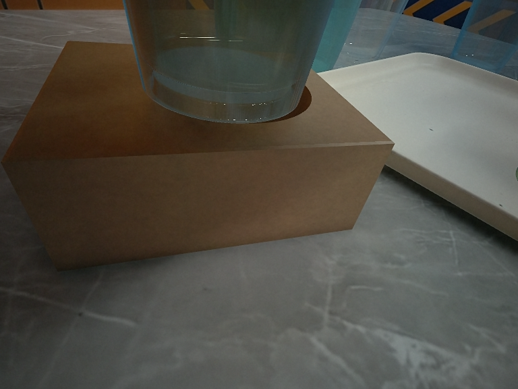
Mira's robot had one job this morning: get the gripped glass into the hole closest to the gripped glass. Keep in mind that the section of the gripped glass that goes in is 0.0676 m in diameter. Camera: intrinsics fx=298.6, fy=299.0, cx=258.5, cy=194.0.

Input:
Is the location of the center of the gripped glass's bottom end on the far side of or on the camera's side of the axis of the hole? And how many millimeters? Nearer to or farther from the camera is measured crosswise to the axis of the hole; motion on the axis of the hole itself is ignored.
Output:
camera's side, 12.7 mm

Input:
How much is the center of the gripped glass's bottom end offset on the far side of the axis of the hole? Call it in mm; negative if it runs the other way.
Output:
-12.7

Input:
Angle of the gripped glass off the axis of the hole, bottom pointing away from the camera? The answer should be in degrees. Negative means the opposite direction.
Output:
-1
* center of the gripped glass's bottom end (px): (223, 89)
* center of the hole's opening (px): (232, 83)
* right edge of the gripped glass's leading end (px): (297, 98)
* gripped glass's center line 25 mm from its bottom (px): (228, 16)
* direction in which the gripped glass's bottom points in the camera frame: [-0.14, 0.76, 0.63]
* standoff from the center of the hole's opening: 2.4 mm
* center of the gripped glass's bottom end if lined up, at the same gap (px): (232, 78)
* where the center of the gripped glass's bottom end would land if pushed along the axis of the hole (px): (223, 95)
